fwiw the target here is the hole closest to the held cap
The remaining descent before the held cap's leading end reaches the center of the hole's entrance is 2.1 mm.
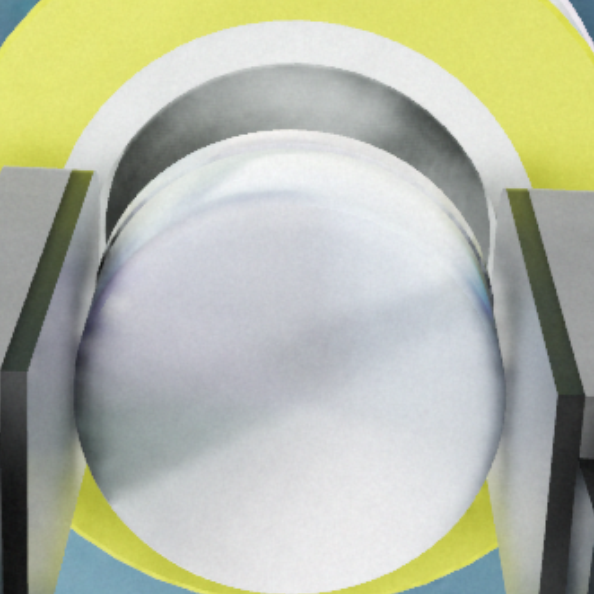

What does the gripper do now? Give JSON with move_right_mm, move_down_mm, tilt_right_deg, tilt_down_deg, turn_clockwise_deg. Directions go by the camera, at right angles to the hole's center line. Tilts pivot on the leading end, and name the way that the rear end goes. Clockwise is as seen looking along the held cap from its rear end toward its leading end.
{"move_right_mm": 0.0, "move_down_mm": -3.2, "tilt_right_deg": 0, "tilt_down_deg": -8, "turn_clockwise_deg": 0}
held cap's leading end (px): (293, 309)
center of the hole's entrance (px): (294, 262)
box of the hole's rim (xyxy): [90, 63, 500, 457]
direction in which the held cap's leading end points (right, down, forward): [0.03, -0.29, 0.96]
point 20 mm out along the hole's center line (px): (288, 318)
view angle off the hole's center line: 11 deg
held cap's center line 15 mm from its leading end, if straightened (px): (289, 354)
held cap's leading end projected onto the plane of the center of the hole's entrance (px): (294, 303)
